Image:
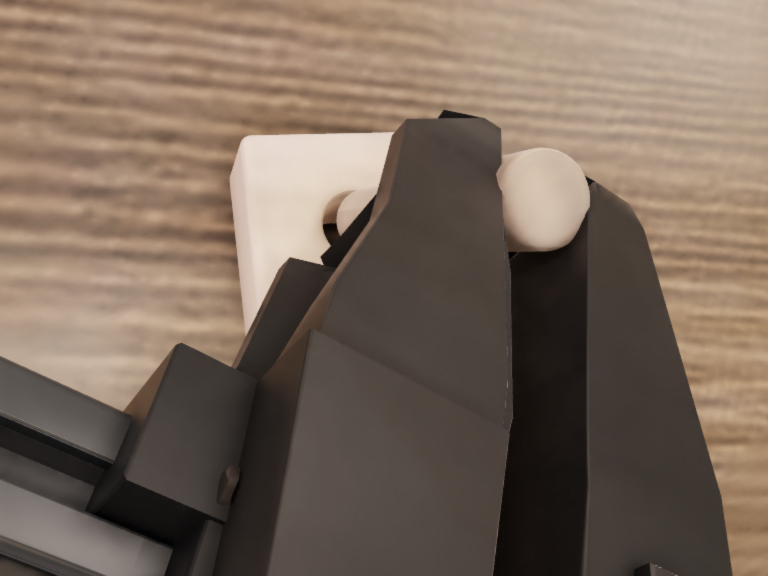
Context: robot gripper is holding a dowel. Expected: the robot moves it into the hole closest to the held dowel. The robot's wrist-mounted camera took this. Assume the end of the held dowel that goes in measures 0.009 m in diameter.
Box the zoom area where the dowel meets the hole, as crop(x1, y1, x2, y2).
crop(280, 170, 410, 300)
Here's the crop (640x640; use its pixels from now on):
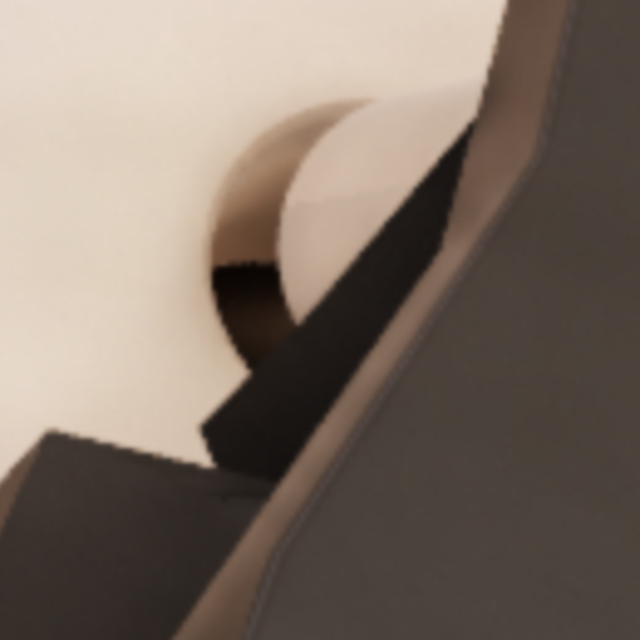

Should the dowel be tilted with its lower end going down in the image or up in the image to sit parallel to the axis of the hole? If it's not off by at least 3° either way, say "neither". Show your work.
Lower end at (428, 251)
10 mm back along its center line: (547, 231)
If it were straight, that would be at (525, 136)
The difference has a component of 89.0 px down in the image
At about 36.4 px/mm, that's 89.0 / 36.4 = 2.4 mm
Its back end leans asin(2.4 / 10) = 14° that way, so its lower end points up in the image
=> down

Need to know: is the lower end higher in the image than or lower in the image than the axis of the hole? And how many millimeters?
lower, 0.2 mm

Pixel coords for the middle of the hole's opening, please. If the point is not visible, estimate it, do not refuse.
(382, 265)

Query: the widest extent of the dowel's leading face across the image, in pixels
318 px

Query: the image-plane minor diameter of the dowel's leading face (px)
298 px

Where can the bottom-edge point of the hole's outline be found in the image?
(380, 434)

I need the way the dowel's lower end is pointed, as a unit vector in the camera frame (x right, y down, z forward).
[-0.33, -0.02, 0.94]

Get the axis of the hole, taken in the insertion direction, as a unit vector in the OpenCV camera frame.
[-0.27, 0.23, 0.93]

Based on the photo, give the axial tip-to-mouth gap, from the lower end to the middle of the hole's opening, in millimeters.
2.1 mm

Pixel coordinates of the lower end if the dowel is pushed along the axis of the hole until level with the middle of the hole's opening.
(409, 274)

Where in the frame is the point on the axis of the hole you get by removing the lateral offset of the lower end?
(400, 243)
